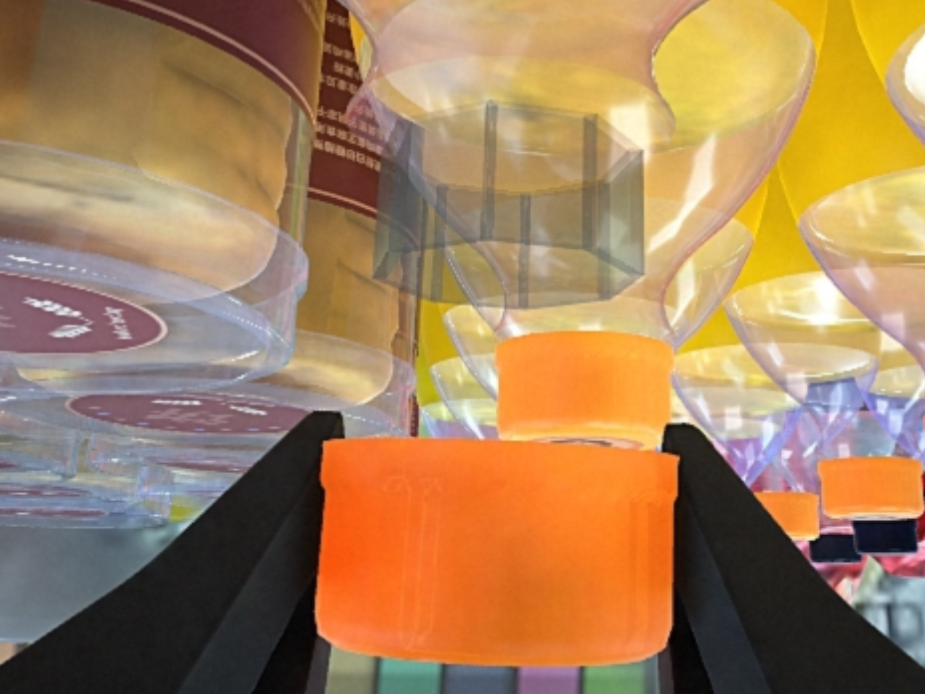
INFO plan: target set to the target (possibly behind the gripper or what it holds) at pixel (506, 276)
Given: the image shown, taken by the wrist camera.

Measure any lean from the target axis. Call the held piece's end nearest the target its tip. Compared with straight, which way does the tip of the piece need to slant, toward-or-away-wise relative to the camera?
Away from the camera

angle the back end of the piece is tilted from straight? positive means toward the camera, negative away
-4.1°

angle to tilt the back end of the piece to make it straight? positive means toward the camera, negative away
+4.1°

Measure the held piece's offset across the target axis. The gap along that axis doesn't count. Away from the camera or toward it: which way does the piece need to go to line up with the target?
away
